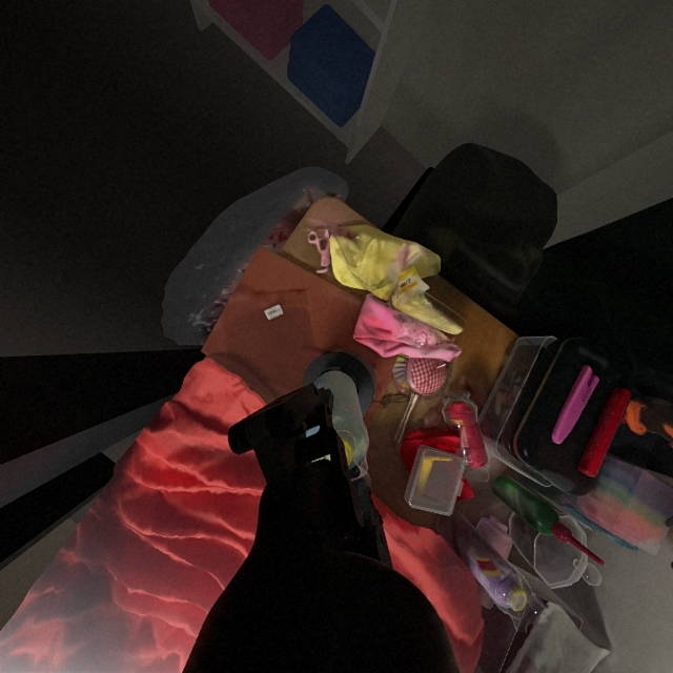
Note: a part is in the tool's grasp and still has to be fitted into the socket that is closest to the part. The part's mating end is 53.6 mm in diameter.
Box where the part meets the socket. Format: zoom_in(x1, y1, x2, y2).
zoom_in(250, 330, 360, 440)
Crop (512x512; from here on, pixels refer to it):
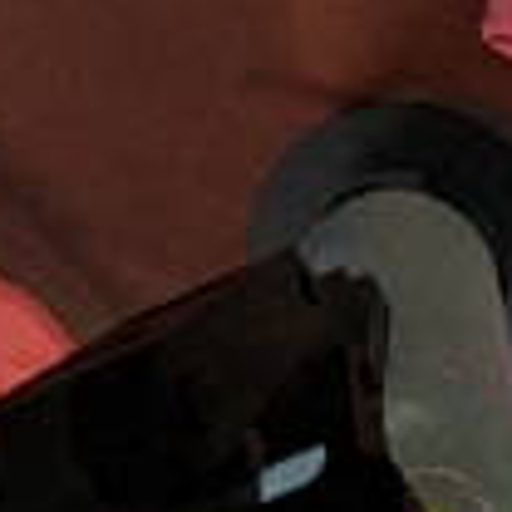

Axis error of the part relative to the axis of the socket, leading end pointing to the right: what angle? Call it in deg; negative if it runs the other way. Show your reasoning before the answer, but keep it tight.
Leading end at [395, 282]
50 mm back along its center line: [394, 369]
If it were straight, that would be at [332, 344]
The difference has a component of 59.5 px to the right
At about 4.35 px/mm, that's 59.5 / 4.35 = 13.7 mm
Its tail end leans asin(13.7 / 50) = 16° that way, so its leading end points to the left
Answer: -16

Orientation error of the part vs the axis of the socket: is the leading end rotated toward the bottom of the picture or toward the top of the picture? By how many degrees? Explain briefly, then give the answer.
Leading end at [395, 282]
50 mm back along its center line: [394, 369]
If it were straight, that would be at [332, 344]
The difference has a component of 22.8 px toward the bottom of the picture
At about 4.51 px/mm, that's 22.8 / 4.51 = 5.1 mm
Its tail end leans asin(5.1 / 50) = 6° that way, so its leading end points toward the top of the picture
Answer: up, 6°

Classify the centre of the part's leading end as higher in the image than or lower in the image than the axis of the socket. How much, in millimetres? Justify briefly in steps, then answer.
Leading end at [395, 282], socket at [404, 274]
Gap along the axis ≈ 8.9 mm
Pushed straight in, it lands at [403, 273]
Its miss has a component of 0.5 px toward the top of the picture
Scale that way ≈ 3.57 px/mm
Offset = 0.5 / 3.57 = 0.1 mm
Answer: higher, 0.1 mm
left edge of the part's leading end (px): [299, 285]
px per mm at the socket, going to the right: 3.5
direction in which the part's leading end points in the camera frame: [-0.01, -0.13, 0.99]
